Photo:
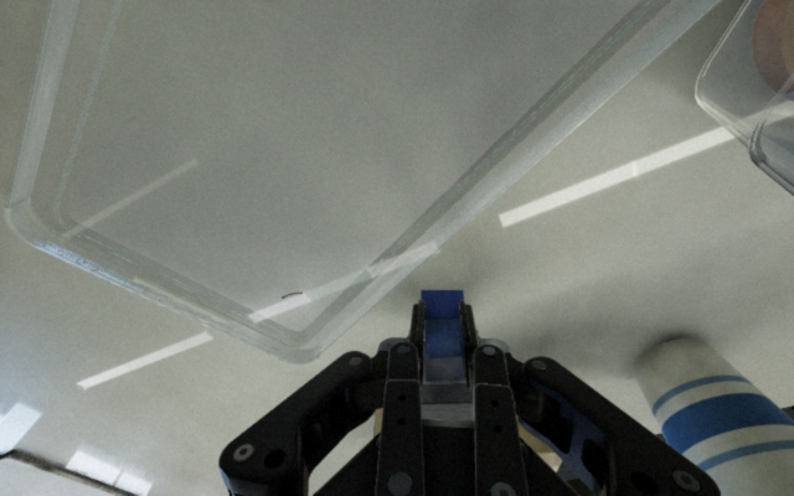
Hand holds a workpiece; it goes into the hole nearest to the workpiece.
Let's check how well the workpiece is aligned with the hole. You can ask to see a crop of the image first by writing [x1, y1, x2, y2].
[370, 270, 520, 420]
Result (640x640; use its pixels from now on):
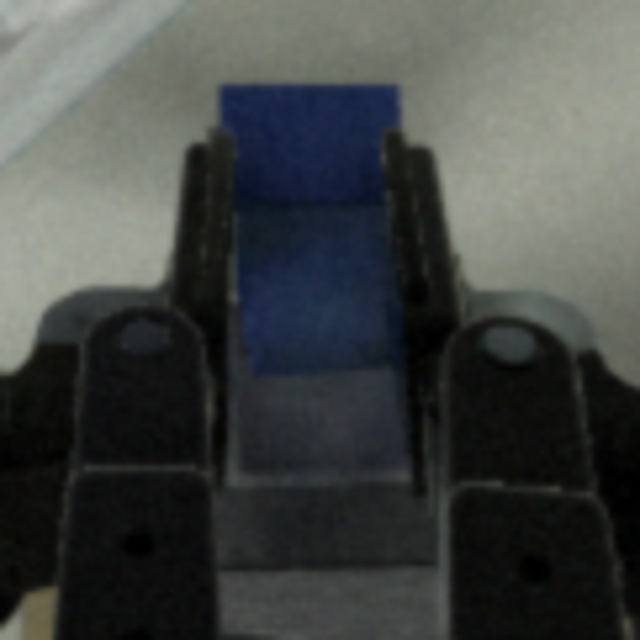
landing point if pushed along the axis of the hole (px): (325, 348)
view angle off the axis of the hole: 36°
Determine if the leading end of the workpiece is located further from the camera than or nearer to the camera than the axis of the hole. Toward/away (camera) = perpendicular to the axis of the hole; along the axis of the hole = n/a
further
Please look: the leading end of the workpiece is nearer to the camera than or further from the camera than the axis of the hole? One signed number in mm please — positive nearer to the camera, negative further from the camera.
-5
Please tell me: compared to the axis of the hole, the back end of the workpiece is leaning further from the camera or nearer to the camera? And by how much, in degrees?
further, 9°
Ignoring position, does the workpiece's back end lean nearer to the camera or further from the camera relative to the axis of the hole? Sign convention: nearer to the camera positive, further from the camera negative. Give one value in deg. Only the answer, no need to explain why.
-9
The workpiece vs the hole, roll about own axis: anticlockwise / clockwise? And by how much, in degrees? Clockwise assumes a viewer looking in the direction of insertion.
anticlockwise, 1°
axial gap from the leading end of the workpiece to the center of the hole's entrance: 7 mm
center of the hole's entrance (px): (324, 380)
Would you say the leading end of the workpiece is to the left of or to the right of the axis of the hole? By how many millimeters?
0 mm
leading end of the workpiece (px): (323, 312)
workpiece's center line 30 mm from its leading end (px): (311, 126)
